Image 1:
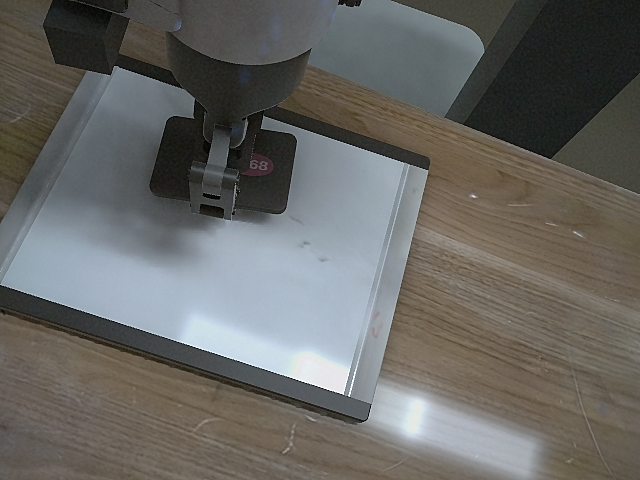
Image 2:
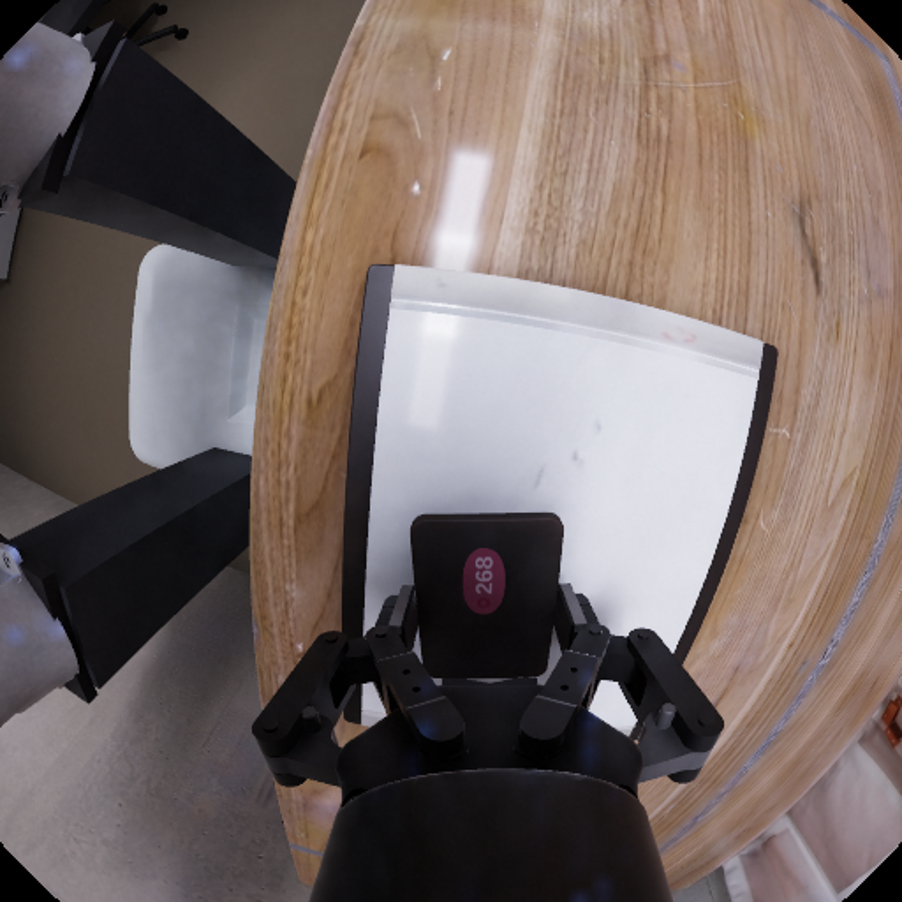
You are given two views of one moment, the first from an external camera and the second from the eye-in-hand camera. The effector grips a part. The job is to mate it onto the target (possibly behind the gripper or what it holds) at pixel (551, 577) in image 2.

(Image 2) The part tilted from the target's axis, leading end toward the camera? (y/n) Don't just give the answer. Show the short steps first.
Leading end at (486, 603)
10 mm back along its center line: (486, 616)
If it were straight, that would be at (486, 615)
The difference has a component of 1.1 px away from the camera
At about 1.74 px/mm, that's 1.1 / 1.74 = 0.6 mm
Its tail end leans asin(0.6 / 10) = 3° that way, so its leading end points toward the camera
Final answer: Yes

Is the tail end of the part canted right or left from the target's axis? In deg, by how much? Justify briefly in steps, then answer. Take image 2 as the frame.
Leading end at (486, 603)
10 mm back along its center line: (486, 616)
If it were straight, that would be at (486, 615)
The difference has a component of 0.5 px left
At about 2.18 px/mm, that's 0.5 / 2.18 = 0.2 mm
Its tail end leans asin(0.2 / 10) = 1° that way, so its leading end points right
Final answer: 1 degree left

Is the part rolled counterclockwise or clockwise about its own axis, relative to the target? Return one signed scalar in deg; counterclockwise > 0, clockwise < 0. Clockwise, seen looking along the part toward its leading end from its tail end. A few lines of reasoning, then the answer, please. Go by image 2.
Across its leading end, its midline runs from (418, 602) to (554, 600)
Matched to the target, that would run from (418, 594) to (552, 609)
So it's rolled about 9° counterclockwise
Final answer: 9
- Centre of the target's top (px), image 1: (222, 218)
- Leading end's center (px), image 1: (225, 166)
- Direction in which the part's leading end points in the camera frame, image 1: [-0.09, 0.39, 0.92]
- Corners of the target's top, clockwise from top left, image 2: (367, 261), (780, 346), (640, 740), (342, 721)
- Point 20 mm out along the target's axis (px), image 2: (558, 598)
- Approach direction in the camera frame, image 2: [0.05, -0.22, 0.97]
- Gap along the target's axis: 16.1 mm
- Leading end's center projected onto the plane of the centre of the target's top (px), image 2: (485, 585)
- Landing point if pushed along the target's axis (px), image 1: (225, 176)
